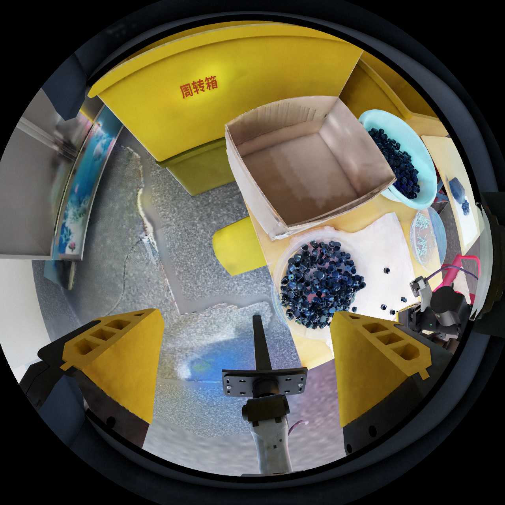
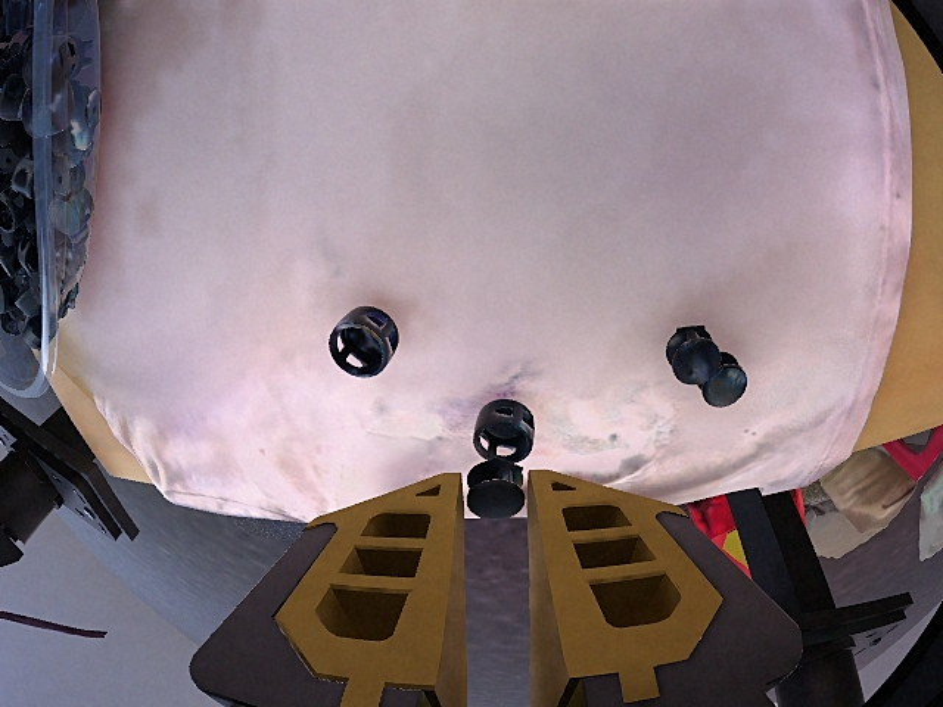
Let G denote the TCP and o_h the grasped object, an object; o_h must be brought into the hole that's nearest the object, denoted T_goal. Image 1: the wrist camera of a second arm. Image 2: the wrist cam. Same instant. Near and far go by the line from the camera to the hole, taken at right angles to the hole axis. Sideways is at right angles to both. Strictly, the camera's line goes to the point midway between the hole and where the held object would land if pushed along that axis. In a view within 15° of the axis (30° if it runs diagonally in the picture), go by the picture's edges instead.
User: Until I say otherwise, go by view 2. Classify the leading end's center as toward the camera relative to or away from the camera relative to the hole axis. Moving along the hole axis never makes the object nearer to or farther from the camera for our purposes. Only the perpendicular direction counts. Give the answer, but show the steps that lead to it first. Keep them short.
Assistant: View 2: leading end at [495, 478], hole at [502, 444]
View 1: leading end at [397, 313], hole at [393, 312]
Let g be the gap along the axis, d the offset away from view 2's camera, and s the offset to the right in view 2
s ≈ -0.7 mm
In view 2 it looks 8.2 mm out along the axis: 0.69 g + 0.73 d = 8.2
In view 1 it looks -2.7 mm across the axis (down is positive): 0.91 d - 0.42 s = -2.7
Solving: g = 15.4 mm, d = -3.3 mm
Answer: Toward
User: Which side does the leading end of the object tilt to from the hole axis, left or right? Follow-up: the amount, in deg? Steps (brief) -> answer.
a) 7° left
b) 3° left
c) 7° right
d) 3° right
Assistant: Leading end at [495, 478]
10 mm back along its center line: [496, 512]
If it were straight, that would be at [490, 512]
The difference has a component of 6.0 px right
At about 4.62 px/mm, that's 6.0 / 4.62 = 1.3 mm
Its tail end leans asin(1.3 / 10) = 7° that way, so its leading end points left
Answer: a
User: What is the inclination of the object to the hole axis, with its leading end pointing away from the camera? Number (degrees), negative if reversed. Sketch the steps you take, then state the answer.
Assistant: If it were straight, the object would be seen about 48° from end-on
It's seen about 47° from end-on
Its tail end leans 48 - 47 = 1° toward the camera, so its leading end points away from the camera
Answer: +1
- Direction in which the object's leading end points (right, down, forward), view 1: [-0.15, 0.06, 0.99]
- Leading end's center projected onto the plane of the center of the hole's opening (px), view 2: [501, 435]
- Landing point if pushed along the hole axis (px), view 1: [393, 311]
